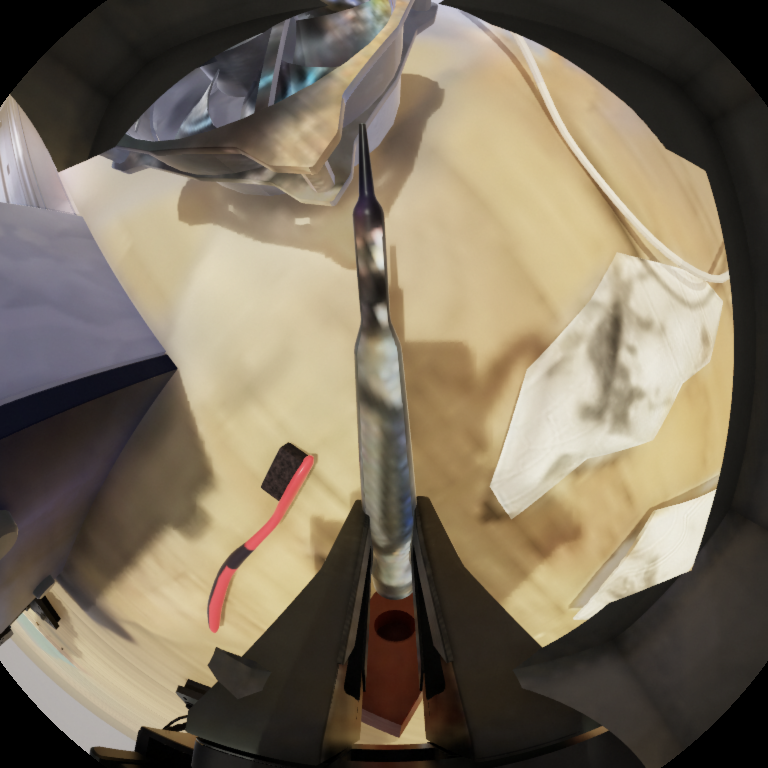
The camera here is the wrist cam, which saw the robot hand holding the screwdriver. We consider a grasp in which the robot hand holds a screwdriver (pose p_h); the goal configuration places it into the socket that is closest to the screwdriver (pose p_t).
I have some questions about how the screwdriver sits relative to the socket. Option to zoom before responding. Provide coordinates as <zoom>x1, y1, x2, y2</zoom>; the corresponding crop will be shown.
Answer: <zoom>280, 410, 550, 680</zoom>
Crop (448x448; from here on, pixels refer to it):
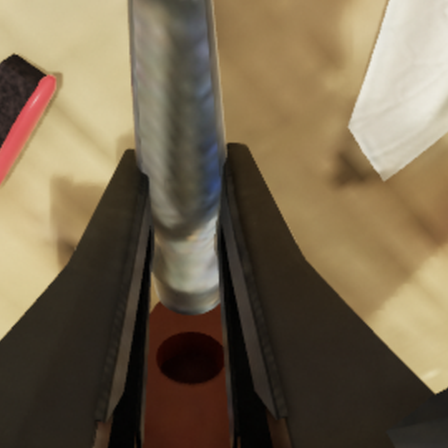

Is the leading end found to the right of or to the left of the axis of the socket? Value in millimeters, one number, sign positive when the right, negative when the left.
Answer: -0.7

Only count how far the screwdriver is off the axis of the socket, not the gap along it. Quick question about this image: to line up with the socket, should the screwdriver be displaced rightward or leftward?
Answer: It should be displaced rightward.

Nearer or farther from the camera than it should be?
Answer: nearer

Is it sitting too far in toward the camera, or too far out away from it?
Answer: Too far in toward the camera

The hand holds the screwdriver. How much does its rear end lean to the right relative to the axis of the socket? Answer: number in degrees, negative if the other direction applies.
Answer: -3

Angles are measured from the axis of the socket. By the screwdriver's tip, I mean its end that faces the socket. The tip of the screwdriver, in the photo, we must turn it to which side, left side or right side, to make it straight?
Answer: left

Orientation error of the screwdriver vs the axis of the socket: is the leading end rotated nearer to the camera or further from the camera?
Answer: further

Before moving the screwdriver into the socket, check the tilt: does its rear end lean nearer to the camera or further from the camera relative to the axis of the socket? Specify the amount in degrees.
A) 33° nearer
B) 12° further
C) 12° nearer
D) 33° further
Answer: C
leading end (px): [191, 285]
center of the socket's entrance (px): [190, 357]
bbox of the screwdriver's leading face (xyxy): [155, 257, 227, 315]
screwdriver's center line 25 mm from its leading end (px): [186, 225]
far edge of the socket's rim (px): [192, 331]
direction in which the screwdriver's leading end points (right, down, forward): [0.06, 0.91, 0.42]
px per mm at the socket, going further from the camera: 2.7
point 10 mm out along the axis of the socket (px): [191, 337]
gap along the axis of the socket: 36.4 mm
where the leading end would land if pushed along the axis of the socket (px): [187, 366]
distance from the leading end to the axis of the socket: 3.5 mm
